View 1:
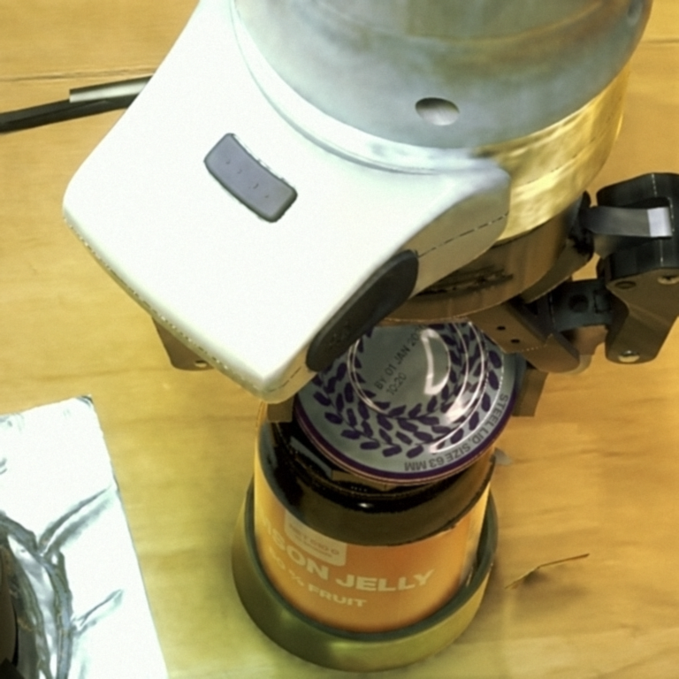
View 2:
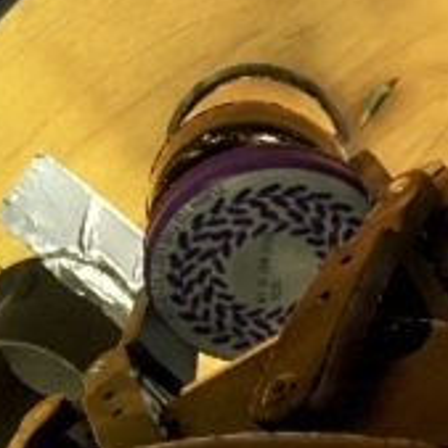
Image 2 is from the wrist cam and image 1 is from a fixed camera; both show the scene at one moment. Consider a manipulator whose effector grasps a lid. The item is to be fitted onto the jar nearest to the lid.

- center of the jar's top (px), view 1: (380, 385)
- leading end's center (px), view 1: (402, 368)
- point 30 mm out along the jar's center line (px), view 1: (385, 337)
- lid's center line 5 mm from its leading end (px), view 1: (403, 365)
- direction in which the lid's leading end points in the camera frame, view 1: [-0.03, 0.19, 0.98]
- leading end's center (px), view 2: (267, 255)
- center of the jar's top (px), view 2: (248, 241)
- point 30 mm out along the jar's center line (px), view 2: (243, 284)
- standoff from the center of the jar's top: 14.5 mm
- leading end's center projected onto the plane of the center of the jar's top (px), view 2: (268, 236)
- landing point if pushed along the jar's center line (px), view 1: (400, 391)
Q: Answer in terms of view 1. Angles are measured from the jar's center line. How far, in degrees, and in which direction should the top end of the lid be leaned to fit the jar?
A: 2° to the left
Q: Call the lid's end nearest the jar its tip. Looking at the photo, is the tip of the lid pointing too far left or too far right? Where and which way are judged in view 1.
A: It's pointing too far left.
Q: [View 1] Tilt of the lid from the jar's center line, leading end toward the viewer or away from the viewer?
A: away
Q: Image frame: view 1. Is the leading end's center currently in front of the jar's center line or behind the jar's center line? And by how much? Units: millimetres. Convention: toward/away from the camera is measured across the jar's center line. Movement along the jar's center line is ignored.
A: 1.1 mm in front
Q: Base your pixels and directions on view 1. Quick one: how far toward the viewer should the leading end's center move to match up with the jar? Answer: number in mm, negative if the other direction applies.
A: -1.1
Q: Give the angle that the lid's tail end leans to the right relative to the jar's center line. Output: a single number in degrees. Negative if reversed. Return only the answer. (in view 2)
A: 10
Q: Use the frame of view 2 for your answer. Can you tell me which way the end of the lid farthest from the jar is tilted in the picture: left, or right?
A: Right
